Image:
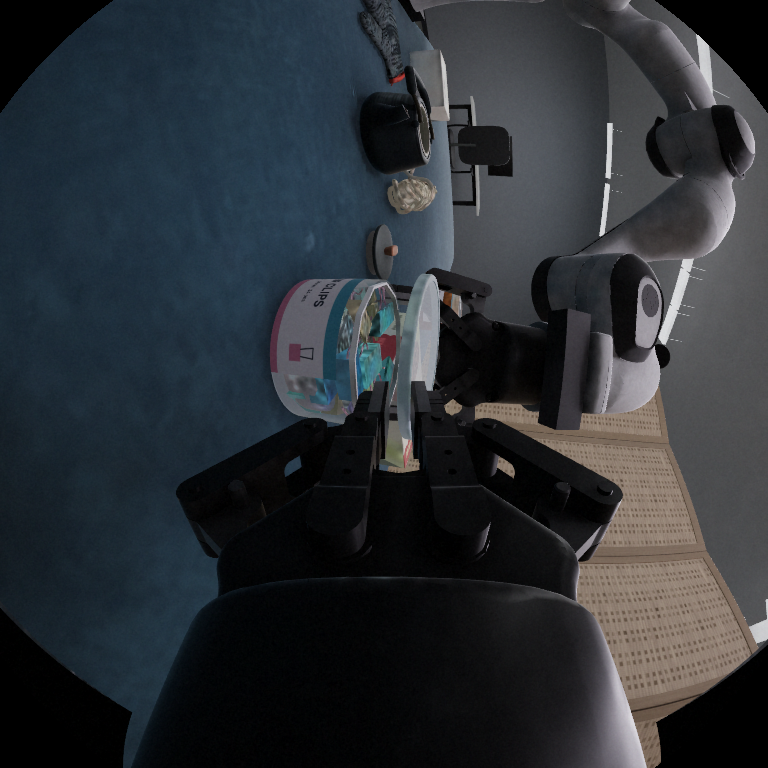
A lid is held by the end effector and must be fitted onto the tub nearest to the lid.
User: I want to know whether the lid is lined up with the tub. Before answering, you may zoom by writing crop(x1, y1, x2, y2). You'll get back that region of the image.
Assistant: crop(280, 260, 520, 500)
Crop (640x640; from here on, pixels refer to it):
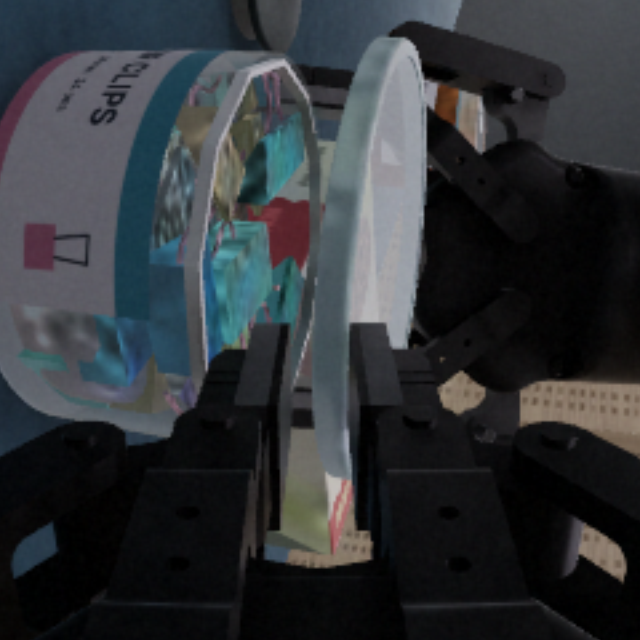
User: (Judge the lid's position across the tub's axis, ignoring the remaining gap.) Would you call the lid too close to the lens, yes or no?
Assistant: Yes
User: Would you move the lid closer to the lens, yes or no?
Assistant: No
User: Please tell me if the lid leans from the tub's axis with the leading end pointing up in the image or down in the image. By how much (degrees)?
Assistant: up, 1°
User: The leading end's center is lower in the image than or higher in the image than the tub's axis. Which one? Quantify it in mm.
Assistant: higher, 0.7 mm
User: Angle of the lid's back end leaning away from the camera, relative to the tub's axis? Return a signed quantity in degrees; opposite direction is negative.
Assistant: 1
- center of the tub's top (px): (274, 252)
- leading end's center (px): (368, 258)
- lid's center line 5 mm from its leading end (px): (390, 260)
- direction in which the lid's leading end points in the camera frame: [-0.96, -0.13, 0.27]
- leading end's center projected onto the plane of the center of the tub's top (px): (267, 249)
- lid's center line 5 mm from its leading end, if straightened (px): (390, 260)
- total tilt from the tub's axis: 2°
